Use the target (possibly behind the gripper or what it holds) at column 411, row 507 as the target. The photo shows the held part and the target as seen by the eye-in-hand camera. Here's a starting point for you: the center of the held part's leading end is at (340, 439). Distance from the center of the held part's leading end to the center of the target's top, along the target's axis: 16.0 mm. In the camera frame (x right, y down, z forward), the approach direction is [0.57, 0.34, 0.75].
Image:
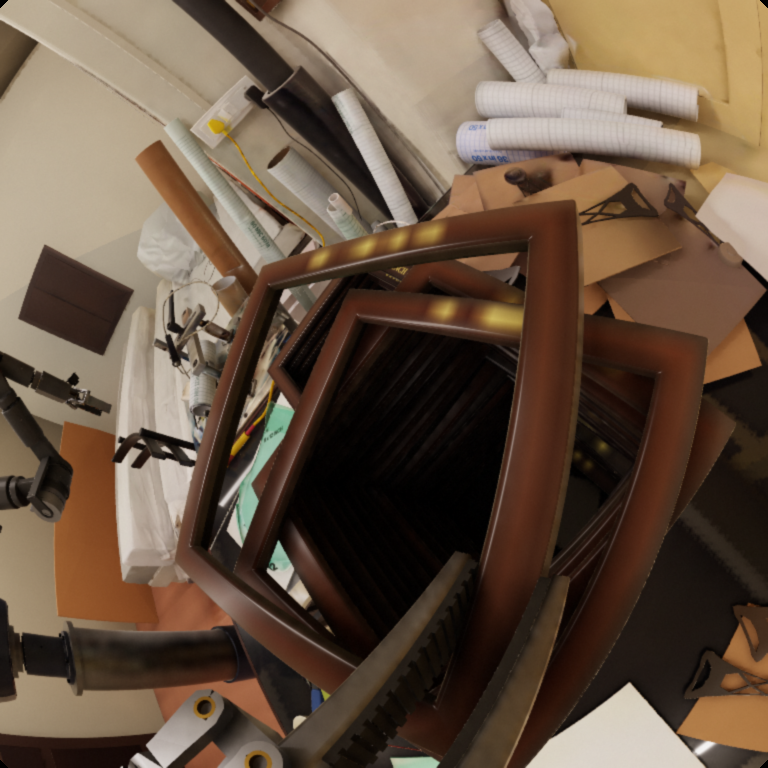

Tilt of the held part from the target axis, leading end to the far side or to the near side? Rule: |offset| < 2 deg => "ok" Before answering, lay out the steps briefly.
Leading end at (340, 439)
10 mm back along its center line: (323, 433)
If it were straight, that would be at (323, 433)
The difference has a component of 0.3 px to the near side
At about 1.81 px/mm, that's 0.3 / 1.81 = 0.2 mm
Its back end leans asin(0.2 / 10) = 1° that way, so its leading end points to the far side
=> ok
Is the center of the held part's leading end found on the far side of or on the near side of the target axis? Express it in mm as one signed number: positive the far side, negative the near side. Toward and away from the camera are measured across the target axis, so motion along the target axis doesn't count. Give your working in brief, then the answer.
Leading end at (340, 439), target at (411, 507)
Gap along the axis ≈ 16.0 mm
Pushed straight on, it lands at (364, 447)
Its miss has a component of 60.3 px to the far side
Scale that way ≈ 2.01 px/mm
Offset = 60.3 / 2.01 = 30.0 mm
=> 30.0
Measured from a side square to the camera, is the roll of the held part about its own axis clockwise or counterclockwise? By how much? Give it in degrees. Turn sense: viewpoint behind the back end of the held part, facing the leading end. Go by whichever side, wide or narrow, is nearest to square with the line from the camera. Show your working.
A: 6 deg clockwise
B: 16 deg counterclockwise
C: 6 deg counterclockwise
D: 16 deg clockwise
Across its leading end, its midline runs from (291, 642) to (392, 250)
Square to the camera, that would run from (277, 631) to (407, 248)
So it's rolled about 6° counterclockwise
=> C
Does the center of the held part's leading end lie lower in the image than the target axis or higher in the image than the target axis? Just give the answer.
higher
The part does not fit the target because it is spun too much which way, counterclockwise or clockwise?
counterclockwise
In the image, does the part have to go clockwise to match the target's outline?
Yes.
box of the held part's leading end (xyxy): [195, 224, 582, 745]
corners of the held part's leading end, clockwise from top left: (279, 277), (582, 224), (485, 745), (195, 563)
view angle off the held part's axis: 43 deg
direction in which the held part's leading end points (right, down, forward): [0.55, 0.33, 0.76]
